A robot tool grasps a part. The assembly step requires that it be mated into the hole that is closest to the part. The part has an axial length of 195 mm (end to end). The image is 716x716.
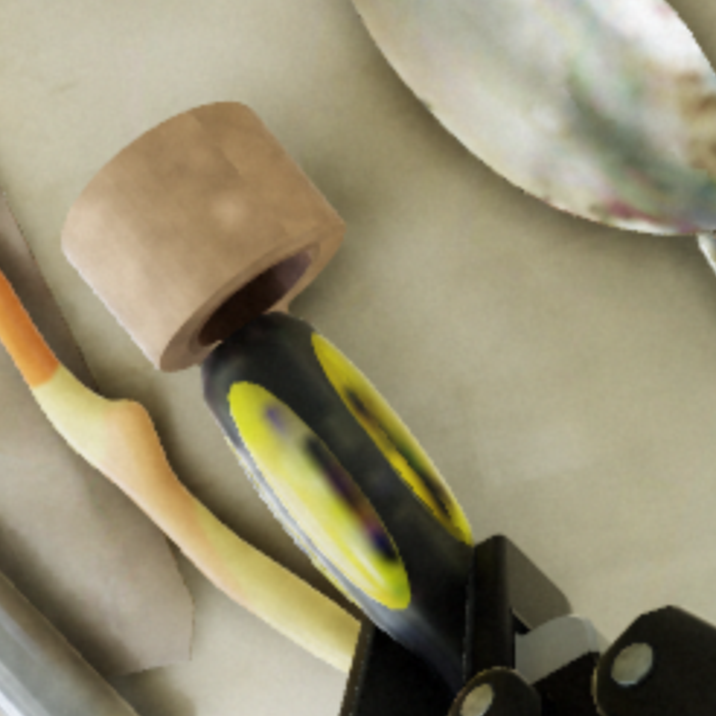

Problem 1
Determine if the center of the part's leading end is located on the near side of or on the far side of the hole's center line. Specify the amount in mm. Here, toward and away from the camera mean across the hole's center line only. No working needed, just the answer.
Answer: 2.9 mm to the far side
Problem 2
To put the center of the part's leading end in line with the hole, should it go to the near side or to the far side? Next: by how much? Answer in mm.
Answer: 2.9 mm to the near side
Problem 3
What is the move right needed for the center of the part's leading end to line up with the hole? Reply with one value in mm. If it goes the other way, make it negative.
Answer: 6.5
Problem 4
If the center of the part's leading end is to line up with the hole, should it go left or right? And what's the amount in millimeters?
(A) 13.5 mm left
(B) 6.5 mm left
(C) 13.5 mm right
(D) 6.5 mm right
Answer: D
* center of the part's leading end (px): (238, 337)
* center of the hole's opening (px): (255, 299)
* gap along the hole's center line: 2.7 mm
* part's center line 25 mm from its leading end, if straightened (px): (326, 444)
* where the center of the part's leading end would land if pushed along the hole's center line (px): (229, 325)
